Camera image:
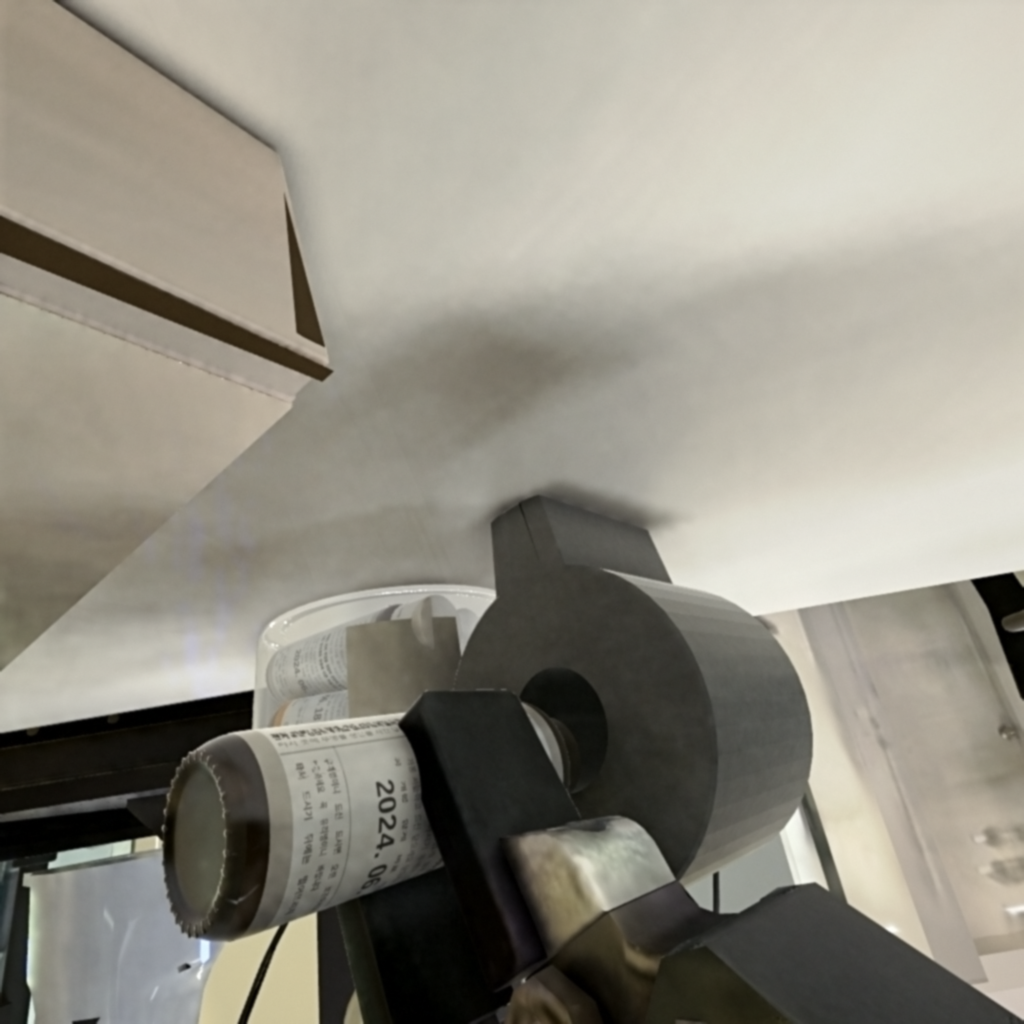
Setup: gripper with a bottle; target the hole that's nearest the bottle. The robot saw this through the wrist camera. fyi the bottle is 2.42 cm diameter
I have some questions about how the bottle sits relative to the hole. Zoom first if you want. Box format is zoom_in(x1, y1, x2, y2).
zoom_in(80, 410, 690, 1020)
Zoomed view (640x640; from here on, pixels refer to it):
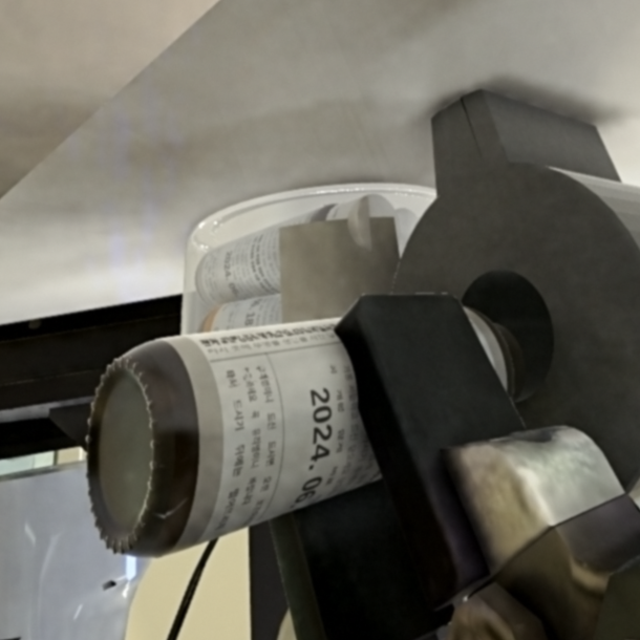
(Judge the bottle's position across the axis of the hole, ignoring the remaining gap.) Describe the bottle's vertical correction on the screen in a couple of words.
Move it up
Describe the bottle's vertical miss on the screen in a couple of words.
Too far down
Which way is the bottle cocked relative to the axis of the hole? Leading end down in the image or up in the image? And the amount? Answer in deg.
up, 2 degrees
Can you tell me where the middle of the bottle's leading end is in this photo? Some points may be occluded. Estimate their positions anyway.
(492, 365)
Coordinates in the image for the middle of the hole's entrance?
(501, 334)
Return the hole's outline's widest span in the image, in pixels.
134 px
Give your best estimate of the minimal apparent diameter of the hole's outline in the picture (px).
97 px
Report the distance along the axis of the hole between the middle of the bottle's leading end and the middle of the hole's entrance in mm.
3.3 mm
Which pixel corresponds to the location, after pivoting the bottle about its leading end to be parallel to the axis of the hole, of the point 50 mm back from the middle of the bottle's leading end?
(267, 399)
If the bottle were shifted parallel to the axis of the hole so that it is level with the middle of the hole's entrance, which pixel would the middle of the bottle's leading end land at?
(503, 363)
